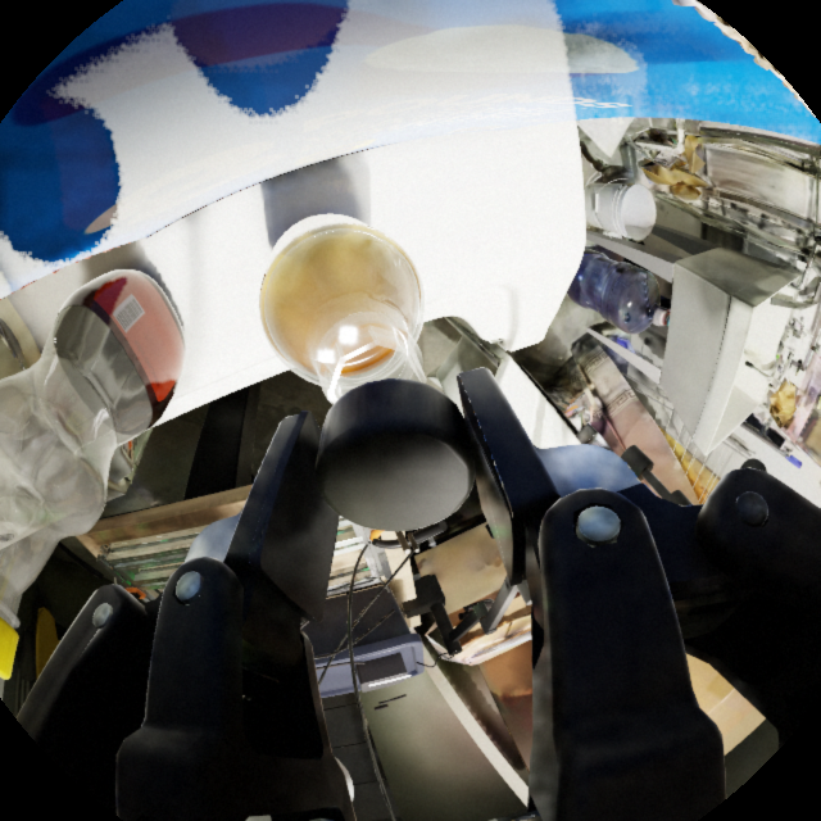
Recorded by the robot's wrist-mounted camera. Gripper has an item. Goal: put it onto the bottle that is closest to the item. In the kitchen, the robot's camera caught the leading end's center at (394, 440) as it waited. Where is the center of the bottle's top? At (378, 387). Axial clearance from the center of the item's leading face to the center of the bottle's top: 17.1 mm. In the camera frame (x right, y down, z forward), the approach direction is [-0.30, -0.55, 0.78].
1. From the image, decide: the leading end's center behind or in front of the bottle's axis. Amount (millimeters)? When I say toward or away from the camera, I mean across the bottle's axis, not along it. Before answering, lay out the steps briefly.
Leading end at (394, 440), bottle at (378, 387)
Gap along the axis ≈ 17.1 mm
Pushed straight on, it lands at (376, 397)
Its miss has a component of 8.6 px away from the viewer
Scale that way ≈ 3.42 px/mm
Offset = 8.6 / 3.42 = 2.5 mm
Answer: 2.5 mm behind
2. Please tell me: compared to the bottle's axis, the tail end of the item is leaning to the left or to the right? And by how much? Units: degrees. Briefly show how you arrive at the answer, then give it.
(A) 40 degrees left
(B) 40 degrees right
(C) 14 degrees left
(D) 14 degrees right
Leading end at (394, 440)
10 mm back along its center line: (395, 475)
If it were straight, that would be at (409, 474)
The difference has a component of 13.5 px to the left
At about 5.41 px/mm, that's 13.5 / 5.41 = 2.5 mm
Its tail end leans asin(2.5 / 10) = 14° that way, so its leading end points to the right
Answer: C
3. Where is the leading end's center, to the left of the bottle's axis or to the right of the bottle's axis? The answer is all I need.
left
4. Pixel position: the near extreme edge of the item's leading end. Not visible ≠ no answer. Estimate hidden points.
(369, 380)
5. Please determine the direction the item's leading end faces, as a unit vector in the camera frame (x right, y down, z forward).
[-0.04, -0.58, 0.81]
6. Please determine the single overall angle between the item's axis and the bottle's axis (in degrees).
15
